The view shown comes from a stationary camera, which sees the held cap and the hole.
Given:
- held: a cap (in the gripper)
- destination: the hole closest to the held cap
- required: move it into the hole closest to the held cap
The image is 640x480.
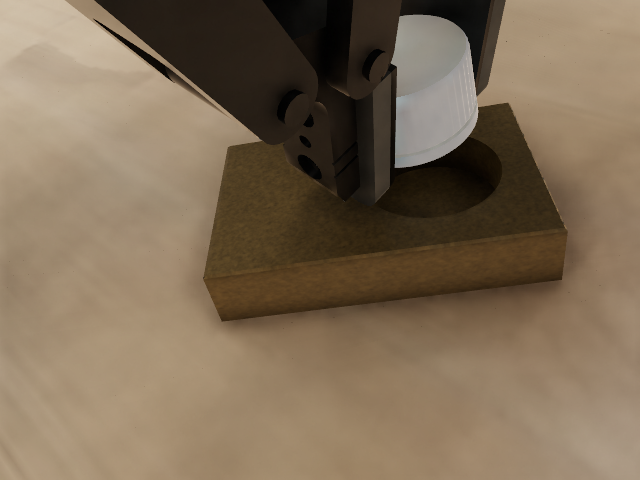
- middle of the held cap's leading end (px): x=408, y=121
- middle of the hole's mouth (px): x=429, y=171
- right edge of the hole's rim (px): x=501, y=164
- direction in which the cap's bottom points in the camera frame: [0.27, 0.64, 0.72]
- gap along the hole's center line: 12.1 mm
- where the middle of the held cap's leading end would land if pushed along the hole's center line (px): x=412, y=164
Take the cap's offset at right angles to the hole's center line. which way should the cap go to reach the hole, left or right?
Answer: right
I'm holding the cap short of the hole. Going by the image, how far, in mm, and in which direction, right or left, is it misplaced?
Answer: 3.7 mm, left
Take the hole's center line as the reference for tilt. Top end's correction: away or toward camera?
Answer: away
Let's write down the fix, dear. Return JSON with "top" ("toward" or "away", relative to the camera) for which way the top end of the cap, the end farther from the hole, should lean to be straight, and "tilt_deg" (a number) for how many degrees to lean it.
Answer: {"top": "away", "tilt_deg": 6}
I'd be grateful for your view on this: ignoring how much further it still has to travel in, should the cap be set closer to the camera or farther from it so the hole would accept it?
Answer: closer
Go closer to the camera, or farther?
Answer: Closer.
